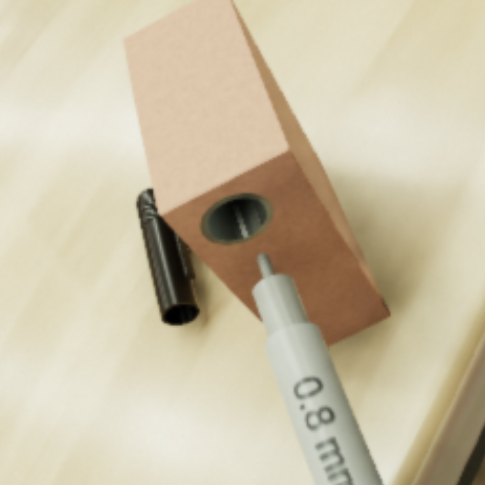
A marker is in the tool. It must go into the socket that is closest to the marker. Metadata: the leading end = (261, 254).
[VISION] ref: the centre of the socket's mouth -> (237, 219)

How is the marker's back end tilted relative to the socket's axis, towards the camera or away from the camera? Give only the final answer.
Away
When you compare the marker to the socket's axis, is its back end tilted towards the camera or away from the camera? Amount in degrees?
4 deg away
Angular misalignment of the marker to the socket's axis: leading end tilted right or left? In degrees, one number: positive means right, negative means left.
0
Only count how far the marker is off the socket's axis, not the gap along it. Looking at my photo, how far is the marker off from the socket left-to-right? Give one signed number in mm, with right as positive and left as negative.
+3 mm
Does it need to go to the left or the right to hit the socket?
left
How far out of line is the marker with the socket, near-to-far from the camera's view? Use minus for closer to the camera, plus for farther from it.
+9 mm
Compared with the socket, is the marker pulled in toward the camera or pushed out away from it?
Pushed out
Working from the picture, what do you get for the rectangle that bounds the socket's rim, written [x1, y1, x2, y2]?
[207, 198, 266, 240]
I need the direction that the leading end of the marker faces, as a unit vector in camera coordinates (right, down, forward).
[-0.40, -0.76, 0.51]
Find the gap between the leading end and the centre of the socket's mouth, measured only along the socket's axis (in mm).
3
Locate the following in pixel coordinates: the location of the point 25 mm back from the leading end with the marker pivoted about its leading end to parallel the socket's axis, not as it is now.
(297, 353)
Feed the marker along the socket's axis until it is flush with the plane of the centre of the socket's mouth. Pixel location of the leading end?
(257, 242)
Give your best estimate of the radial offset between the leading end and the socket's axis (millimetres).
10
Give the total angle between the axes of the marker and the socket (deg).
4
